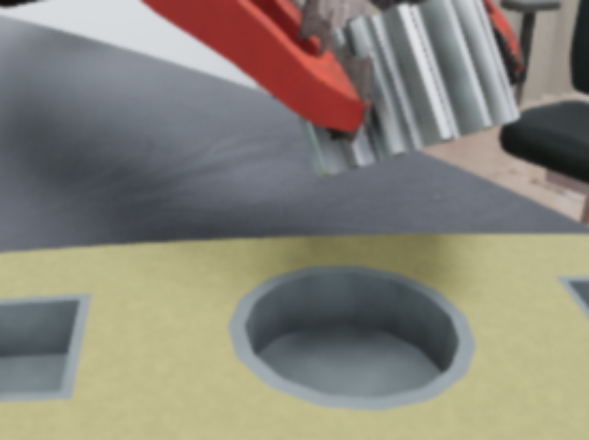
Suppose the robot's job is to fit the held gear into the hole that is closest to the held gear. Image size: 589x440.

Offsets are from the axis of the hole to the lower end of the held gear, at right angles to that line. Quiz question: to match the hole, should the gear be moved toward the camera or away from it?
Toward it
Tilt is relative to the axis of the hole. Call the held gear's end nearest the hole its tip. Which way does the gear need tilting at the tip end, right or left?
Left
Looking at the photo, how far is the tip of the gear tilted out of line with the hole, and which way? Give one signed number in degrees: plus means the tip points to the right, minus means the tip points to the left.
23°
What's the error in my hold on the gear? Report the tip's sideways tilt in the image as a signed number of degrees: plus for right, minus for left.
23°
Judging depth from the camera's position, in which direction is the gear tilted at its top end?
Away from the camera's position
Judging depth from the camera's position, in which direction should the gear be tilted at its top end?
Toward the camera's position
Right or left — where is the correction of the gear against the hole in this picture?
Left
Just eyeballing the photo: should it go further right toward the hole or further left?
It should go further left.
